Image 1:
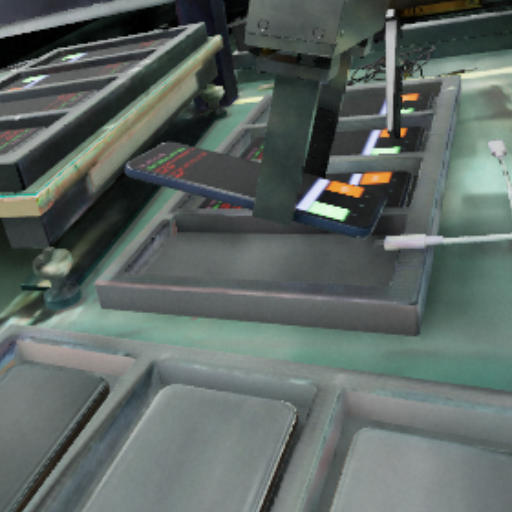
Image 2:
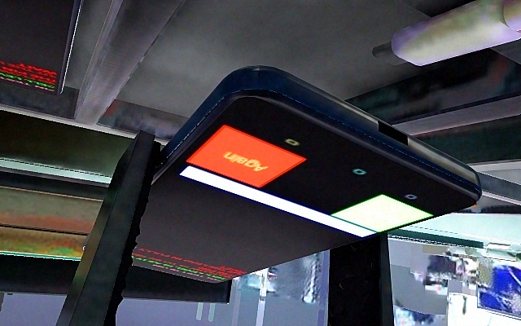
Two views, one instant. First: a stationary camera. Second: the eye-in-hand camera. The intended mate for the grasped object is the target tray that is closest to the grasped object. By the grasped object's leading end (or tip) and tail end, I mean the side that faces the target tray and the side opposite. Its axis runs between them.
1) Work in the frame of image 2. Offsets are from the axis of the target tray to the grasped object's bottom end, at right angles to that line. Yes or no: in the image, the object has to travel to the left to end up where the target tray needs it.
No
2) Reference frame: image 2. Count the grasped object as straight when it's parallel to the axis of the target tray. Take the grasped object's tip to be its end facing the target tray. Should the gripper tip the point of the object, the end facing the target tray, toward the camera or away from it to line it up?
Toward the camera
